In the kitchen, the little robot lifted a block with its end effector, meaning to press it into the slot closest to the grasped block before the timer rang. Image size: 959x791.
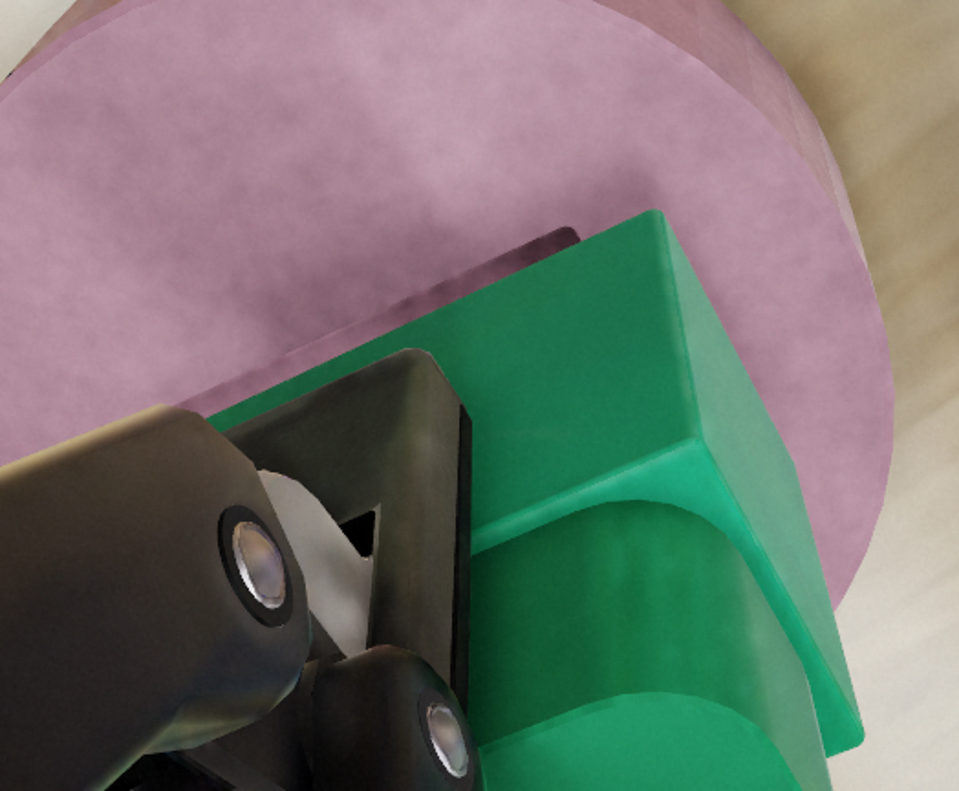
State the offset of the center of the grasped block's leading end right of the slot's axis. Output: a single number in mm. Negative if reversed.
4.9

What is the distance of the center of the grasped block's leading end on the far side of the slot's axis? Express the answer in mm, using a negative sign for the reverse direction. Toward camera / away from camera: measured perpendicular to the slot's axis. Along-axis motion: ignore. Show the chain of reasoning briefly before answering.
Leading end at (429,477), slot at (386,450)
Gap along the axis ≈ 27.1 mm
Pushed straight in, it lands at (453,338)
Its miss has a component of 122.7 px toward the camera
Scale that way ≈ 7.65 px/mm
Offset = 122.7 / 7.65 = 16.0 mm
=> -16.0

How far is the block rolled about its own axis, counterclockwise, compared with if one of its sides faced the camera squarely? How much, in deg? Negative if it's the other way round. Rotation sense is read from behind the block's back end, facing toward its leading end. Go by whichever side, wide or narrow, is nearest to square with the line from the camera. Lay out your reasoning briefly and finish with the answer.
Across its leading end, its midline runs from (153,599) to (732,343)
Square to the camera, that would run from (96,451) to (755,503)
So it's rolled about 33° counterclockwise
=> 33

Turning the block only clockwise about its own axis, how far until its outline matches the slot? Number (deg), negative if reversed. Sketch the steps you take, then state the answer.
Across its leading end, its midline runs from (153,599) to (732,343)
Matched to the slot, that would run from (155,601) to (730,341)
So it's rolled about 0°
=> 0

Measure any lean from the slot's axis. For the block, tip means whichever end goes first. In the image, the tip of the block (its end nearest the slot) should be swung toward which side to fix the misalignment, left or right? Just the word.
right

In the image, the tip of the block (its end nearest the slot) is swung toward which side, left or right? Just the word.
left

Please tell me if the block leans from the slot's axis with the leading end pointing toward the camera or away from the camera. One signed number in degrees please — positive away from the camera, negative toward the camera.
1

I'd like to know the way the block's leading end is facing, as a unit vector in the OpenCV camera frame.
[0.00, -0.51, 0.86]

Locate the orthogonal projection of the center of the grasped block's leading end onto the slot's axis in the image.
(353,598)
